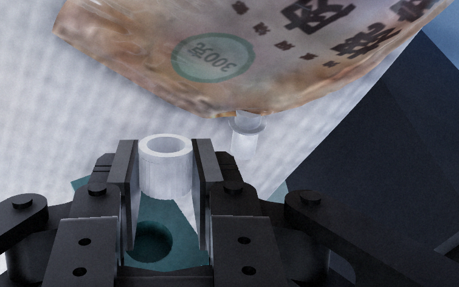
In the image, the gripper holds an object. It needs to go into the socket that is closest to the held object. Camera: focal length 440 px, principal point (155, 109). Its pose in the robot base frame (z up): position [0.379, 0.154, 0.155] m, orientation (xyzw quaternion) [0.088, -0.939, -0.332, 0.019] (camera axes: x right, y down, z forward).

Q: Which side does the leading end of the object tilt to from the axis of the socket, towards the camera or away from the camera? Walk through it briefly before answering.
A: If it were straight, the object would be seen about 41° from end-on
It's seen about 60° from end-on
Its rear end leans 60 - 41 = 19° away from the camera, so its leading end points towards the camera
Final answer: Towards
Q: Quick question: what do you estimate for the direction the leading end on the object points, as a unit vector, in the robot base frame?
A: [-0.18, 0.93, 0.32]
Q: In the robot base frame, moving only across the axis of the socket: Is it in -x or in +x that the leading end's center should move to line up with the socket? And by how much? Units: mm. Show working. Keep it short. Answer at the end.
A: Move right ≈ -7.0 mm, along [-0.98, -0.19, -0.04]
Move away from the camera ≈ 0.5 mm, along [0.03, 0.01, -1.00]
x: -7.0 × -0.98 + 0.5 × 0.03 = 6.9 mm
Final answer: 6.9 mm +x
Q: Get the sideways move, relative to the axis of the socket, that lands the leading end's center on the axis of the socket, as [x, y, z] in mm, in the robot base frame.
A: [6.9, 1.3, -0.3]
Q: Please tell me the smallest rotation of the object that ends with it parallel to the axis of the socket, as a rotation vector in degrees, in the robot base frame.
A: [-18, -4, 0]
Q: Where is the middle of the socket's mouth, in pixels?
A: (148, 240)
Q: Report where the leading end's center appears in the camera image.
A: (165, 186)
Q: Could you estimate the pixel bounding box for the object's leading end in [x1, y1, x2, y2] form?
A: [139, 173, 191, 200]
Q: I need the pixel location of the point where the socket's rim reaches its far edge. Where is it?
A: (148, 220)
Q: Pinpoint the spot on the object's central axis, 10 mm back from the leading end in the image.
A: (165, 161)
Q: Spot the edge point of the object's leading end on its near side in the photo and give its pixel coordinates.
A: (166, 200)
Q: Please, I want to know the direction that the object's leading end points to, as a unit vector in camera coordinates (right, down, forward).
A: [0.00, 0.94, 0.35]
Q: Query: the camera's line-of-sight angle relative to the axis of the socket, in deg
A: 35
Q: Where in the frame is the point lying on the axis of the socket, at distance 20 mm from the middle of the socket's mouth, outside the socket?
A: (146, 209)
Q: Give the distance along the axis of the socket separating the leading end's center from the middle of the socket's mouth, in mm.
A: 33.3
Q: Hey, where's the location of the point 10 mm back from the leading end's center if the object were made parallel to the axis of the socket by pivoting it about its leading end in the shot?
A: (165, 167)
